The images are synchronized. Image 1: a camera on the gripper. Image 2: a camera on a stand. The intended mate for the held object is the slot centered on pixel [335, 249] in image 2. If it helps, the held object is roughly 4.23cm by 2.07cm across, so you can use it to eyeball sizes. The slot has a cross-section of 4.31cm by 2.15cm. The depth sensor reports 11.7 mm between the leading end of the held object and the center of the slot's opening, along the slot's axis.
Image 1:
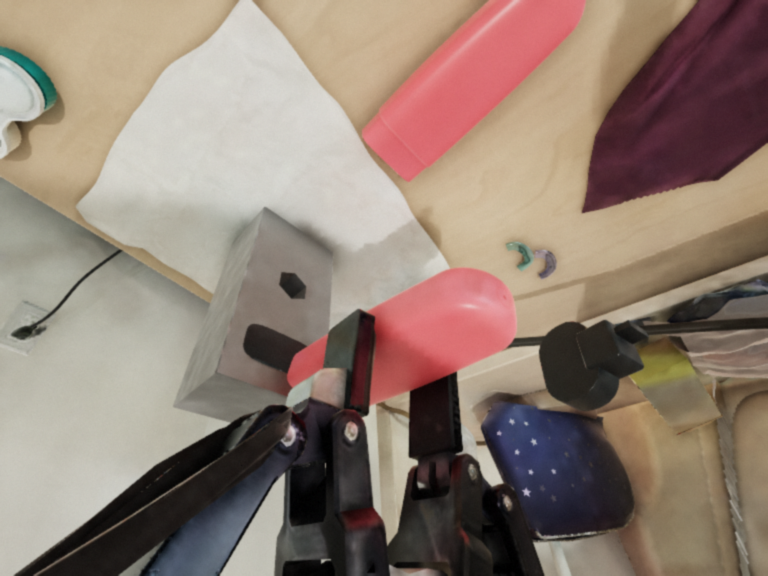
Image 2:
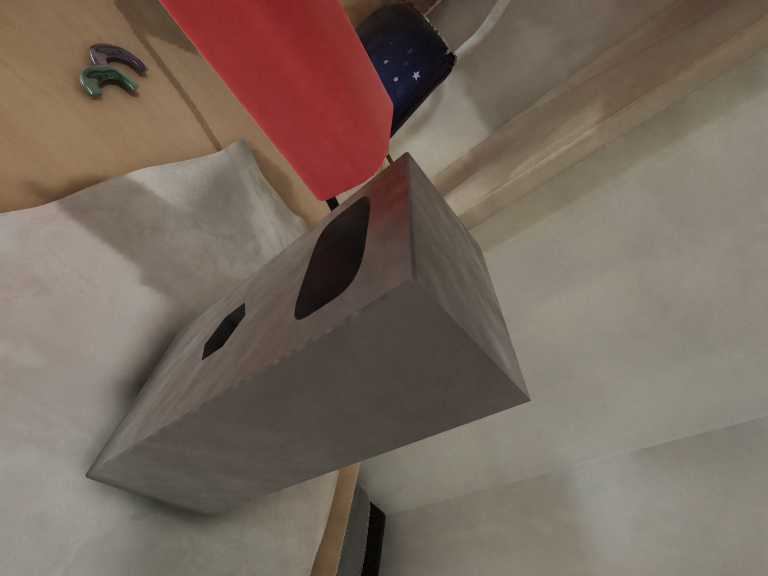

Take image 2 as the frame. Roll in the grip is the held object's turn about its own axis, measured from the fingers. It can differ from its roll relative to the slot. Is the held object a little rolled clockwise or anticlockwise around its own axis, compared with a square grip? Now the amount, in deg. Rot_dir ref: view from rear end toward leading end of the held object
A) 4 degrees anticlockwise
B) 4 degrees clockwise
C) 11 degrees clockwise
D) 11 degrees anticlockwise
B
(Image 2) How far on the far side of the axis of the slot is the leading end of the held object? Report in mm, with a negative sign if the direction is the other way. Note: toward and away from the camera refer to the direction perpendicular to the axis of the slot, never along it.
13.0
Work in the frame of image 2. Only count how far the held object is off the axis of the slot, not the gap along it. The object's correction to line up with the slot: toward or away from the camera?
Toward
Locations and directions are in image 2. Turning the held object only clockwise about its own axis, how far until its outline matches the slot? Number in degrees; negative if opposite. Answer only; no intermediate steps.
-7
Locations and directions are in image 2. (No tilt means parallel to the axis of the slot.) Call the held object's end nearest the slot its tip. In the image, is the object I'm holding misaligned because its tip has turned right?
No
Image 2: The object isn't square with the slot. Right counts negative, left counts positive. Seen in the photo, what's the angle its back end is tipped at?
-6°
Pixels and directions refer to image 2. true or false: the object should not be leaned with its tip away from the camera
true
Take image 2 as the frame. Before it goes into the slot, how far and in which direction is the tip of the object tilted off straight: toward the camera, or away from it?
10° away from the camera
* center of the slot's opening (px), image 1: (282, 352)
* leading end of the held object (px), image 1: (326, 382)
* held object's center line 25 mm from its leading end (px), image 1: (354, 368)
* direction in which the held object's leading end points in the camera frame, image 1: [-0.63, 0.43, 0.64]
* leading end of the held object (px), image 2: (357, 145)
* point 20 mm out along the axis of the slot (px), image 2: (273, 189)
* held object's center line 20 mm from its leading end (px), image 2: (308, 70)
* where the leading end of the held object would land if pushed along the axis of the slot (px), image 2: (385, 179)
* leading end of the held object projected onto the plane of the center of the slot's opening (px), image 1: (311, 391)
